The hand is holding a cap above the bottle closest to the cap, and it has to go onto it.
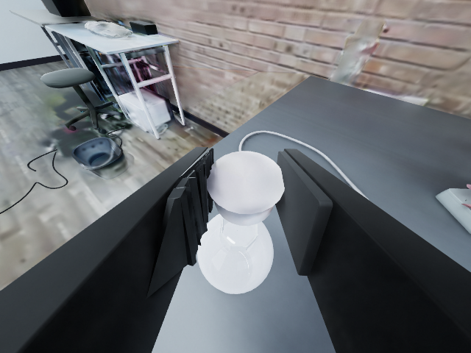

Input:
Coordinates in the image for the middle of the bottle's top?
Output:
(239, 226)
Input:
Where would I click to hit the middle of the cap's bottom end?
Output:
(244, 196)
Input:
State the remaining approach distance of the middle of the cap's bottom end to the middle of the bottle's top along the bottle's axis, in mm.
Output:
29.5 mm
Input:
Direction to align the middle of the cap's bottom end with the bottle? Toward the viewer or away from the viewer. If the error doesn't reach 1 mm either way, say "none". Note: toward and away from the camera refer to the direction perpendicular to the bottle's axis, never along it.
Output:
toward
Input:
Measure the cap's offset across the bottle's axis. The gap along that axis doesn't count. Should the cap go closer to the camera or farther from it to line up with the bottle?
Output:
Closer
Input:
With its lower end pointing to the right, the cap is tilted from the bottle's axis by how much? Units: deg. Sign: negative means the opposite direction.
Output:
+3
